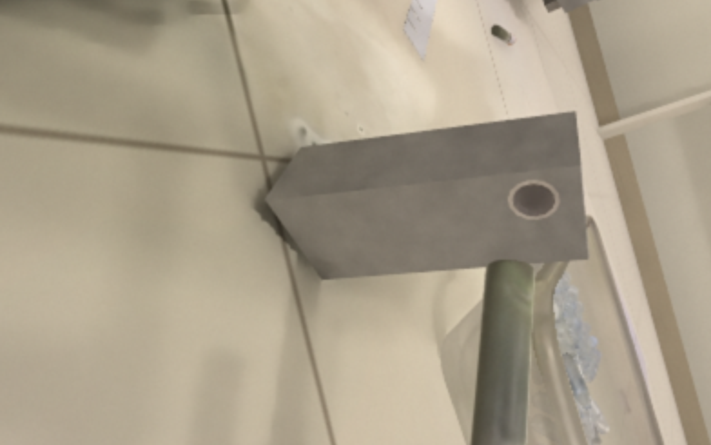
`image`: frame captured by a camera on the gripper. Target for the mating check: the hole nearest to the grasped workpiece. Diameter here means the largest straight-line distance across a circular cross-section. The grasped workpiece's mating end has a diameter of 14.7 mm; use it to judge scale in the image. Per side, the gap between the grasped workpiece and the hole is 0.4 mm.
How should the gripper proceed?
Tilt the grasped workpiece's tail end 25° toward the camera, pivoting on its leading end. Move the grasped workpiece 7 mm right and 5 mm away from the camera. Then slide it straight in.
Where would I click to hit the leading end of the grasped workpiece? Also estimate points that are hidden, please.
(510, 266)
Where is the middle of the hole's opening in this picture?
(533, 200)
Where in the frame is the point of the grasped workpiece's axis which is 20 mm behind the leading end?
(505, 334)
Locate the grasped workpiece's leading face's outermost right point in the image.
(535, 267)
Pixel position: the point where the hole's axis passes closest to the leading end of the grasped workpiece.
(532, 276)
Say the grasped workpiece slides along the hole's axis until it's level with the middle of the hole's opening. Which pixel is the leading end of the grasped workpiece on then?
(515, 190)
